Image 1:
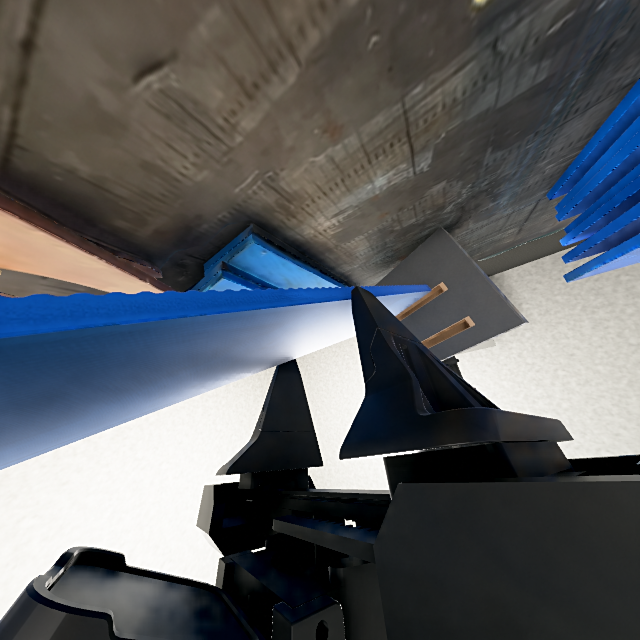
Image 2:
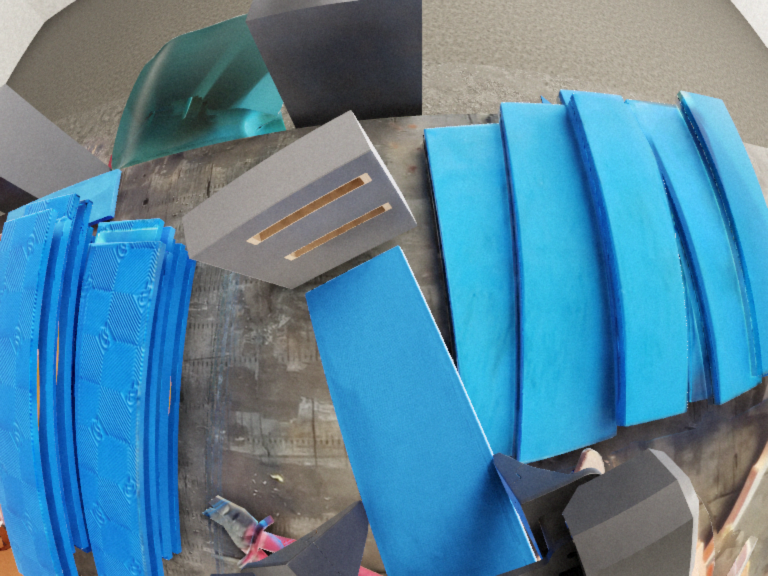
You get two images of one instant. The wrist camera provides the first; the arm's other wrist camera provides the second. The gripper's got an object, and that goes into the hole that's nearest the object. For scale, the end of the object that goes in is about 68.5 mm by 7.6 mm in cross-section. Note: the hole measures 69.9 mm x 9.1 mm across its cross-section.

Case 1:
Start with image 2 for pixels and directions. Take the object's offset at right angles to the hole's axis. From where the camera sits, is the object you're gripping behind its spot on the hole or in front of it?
In front
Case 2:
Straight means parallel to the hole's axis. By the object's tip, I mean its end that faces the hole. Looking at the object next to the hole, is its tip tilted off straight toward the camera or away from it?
Its tip is tilted off away from the camera.
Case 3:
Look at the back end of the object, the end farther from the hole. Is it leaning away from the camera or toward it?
Toward it
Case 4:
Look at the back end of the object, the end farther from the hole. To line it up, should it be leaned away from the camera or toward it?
Away
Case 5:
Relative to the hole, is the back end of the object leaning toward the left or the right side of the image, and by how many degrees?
Toward the left side, 3 degrees
